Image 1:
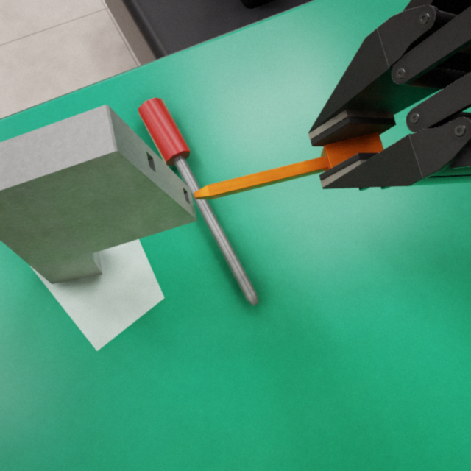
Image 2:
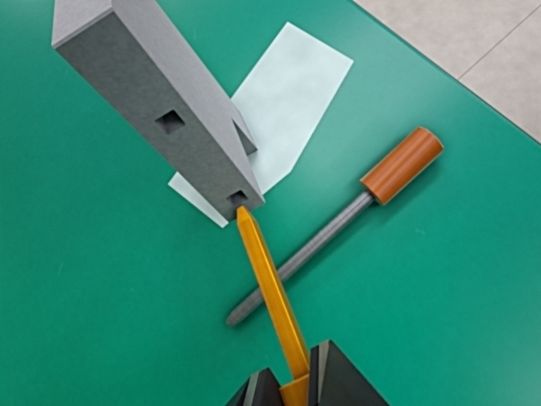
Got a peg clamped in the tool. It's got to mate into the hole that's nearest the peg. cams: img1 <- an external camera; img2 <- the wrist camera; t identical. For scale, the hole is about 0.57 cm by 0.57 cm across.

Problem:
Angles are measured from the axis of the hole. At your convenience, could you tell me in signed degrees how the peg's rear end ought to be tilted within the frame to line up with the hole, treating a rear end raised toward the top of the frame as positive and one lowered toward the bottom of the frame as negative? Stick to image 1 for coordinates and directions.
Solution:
+4°
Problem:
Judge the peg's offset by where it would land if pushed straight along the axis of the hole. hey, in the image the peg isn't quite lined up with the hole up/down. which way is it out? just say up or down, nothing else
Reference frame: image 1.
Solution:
down
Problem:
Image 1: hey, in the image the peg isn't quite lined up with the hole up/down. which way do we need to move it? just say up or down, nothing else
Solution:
up
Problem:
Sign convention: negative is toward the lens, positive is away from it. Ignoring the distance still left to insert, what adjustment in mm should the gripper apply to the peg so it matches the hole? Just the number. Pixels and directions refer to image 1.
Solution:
-1.8
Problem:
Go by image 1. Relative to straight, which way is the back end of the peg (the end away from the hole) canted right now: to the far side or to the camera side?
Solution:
Far side
